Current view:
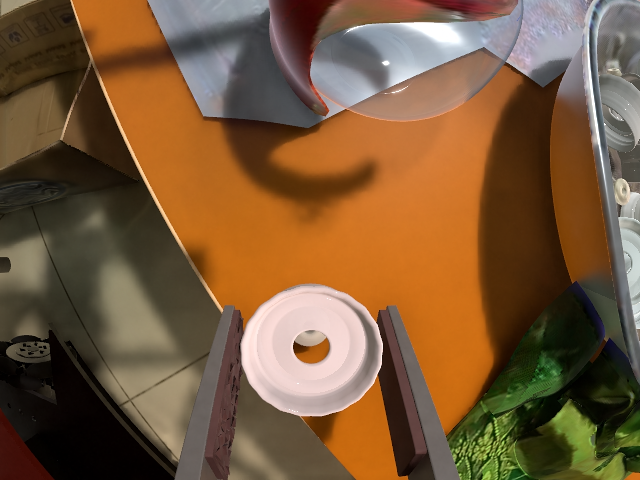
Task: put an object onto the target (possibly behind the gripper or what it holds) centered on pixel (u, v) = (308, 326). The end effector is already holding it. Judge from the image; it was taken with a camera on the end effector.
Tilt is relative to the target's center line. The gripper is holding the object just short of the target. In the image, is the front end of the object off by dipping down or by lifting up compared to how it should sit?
up
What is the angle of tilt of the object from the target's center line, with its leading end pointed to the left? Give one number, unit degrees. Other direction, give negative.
0
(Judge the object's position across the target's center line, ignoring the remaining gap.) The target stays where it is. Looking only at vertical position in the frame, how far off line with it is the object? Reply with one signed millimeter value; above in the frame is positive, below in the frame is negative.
-3 mm
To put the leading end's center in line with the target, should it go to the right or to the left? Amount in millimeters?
left, 1 mm
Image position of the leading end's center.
(310,335)
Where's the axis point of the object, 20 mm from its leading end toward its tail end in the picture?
(311,353)
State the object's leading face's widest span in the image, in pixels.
105 px
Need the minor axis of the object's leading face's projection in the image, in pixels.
98 px
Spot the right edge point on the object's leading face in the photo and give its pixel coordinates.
(362,334)
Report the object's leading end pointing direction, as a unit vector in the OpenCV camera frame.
[-0.05, -0.02, 1.00]
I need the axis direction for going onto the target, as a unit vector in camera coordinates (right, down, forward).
[-0.05, 0.03, 1.00]
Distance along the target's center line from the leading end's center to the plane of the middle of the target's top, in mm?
Hard to tell when looking along the axis: roughly 0 to 5 mm. A side view would settle it.
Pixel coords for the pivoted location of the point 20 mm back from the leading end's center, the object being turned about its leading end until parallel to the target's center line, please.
(311,350)
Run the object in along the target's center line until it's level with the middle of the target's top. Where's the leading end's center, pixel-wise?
(310,334)
